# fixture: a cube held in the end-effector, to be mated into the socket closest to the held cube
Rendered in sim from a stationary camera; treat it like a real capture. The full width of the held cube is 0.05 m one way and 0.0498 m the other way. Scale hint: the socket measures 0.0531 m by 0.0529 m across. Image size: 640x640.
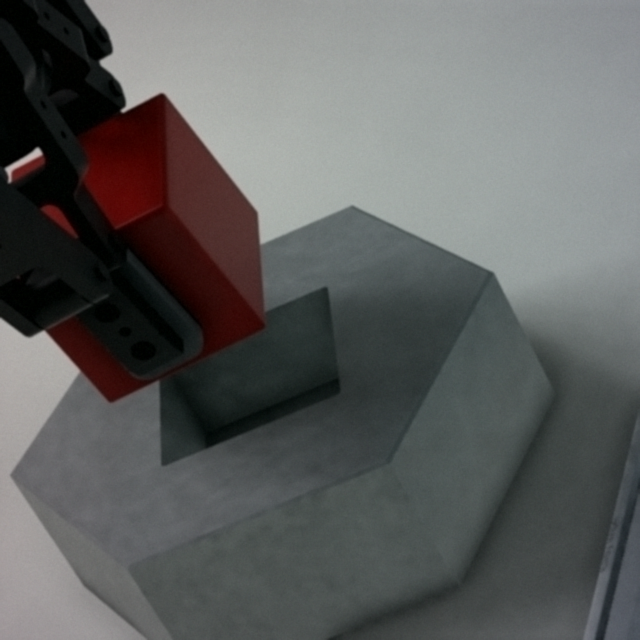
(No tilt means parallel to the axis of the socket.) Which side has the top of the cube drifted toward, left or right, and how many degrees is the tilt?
Left, 8°
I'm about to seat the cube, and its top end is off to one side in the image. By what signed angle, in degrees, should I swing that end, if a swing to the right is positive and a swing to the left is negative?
8°
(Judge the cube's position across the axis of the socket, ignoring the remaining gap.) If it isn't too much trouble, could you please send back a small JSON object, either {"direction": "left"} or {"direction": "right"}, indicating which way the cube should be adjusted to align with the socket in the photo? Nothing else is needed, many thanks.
{"direction": "right"}
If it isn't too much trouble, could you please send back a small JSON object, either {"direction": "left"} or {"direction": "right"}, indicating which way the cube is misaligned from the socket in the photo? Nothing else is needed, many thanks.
{"direction": "left"}
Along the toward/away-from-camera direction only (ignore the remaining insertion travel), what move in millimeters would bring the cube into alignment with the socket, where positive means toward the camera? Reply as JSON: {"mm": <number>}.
{"mm": 13.3}
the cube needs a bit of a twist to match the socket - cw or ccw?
ccw
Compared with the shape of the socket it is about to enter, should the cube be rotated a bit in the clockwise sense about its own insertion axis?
No
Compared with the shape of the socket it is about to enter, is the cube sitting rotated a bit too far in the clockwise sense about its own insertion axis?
Yes
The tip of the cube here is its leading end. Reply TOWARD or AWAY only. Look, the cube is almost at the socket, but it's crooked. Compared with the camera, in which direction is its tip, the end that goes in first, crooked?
AWAY
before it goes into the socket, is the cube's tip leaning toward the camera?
no
